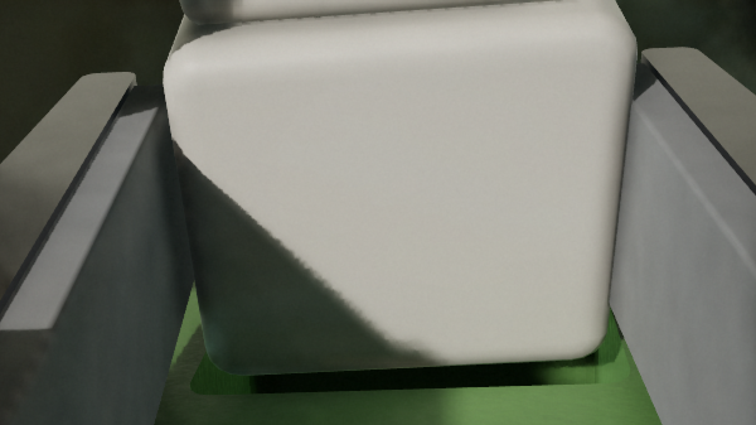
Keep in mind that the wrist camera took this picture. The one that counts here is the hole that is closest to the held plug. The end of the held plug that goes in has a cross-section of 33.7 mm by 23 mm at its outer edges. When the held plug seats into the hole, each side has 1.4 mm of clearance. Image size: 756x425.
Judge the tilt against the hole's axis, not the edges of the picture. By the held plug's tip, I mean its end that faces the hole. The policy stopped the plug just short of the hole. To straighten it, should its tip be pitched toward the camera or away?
Its tip should be pitched toward the camera.
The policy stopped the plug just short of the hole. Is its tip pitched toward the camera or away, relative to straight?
Its tip is pitched away from the camera.
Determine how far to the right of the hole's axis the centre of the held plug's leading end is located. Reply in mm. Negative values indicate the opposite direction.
-0.5
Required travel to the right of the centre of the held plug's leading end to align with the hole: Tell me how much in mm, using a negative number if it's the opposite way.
0.5
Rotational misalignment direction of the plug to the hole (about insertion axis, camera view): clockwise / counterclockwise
counterclockwise
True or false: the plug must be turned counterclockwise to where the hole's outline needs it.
False
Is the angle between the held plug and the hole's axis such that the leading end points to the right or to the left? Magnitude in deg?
1° left
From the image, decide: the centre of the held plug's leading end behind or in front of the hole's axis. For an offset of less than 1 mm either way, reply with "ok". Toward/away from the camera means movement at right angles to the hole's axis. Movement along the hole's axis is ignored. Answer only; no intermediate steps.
ok
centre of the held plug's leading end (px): (402, 297)
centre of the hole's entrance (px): (409, 323)
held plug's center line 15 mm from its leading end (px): (394, 151)
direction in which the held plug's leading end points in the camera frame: [0.08, 0.83, 0.56]
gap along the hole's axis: 2.5 mm
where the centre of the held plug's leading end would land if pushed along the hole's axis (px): (403, 322)
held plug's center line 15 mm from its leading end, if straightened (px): (390, 137)
